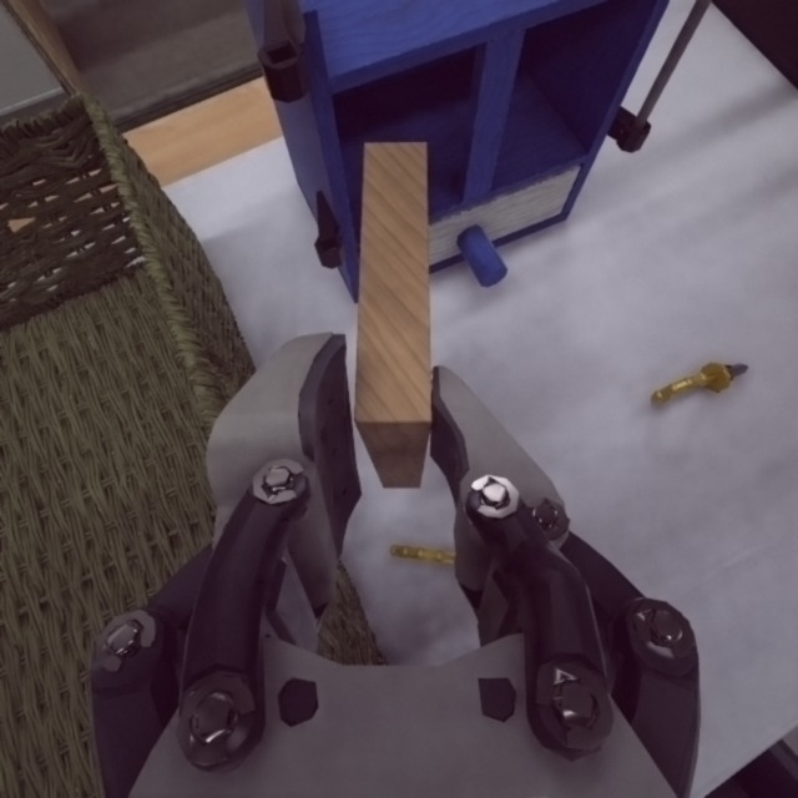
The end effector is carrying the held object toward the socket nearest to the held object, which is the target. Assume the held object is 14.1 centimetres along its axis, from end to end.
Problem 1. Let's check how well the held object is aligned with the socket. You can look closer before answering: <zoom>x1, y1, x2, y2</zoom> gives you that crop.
<zoom>210, 0, 340, 130</zoom>
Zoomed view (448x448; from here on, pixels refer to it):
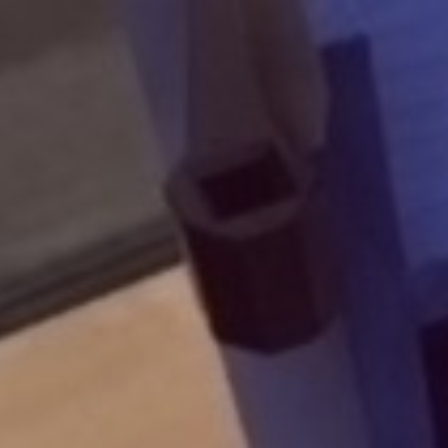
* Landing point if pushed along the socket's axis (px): [311, 169]
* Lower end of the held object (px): [305, 142]
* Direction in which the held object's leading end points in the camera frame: [0.03, 0.20, 0.98]
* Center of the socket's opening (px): [242, 179]
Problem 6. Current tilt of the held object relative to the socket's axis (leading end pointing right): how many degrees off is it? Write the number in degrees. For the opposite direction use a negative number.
3
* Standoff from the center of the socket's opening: 2.4 mm
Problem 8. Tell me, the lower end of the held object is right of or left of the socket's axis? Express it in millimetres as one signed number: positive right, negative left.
6.5
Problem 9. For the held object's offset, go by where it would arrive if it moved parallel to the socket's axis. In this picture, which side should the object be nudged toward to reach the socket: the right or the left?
It should be nudged toward the left.
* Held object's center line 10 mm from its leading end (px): [277, 30]
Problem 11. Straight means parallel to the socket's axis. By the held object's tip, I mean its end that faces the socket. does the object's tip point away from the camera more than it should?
yes
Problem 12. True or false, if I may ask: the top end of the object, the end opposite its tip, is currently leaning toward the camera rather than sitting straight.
True
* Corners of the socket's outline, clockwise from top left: [191, 165], [267, 141], [294, 193], [216, 218]
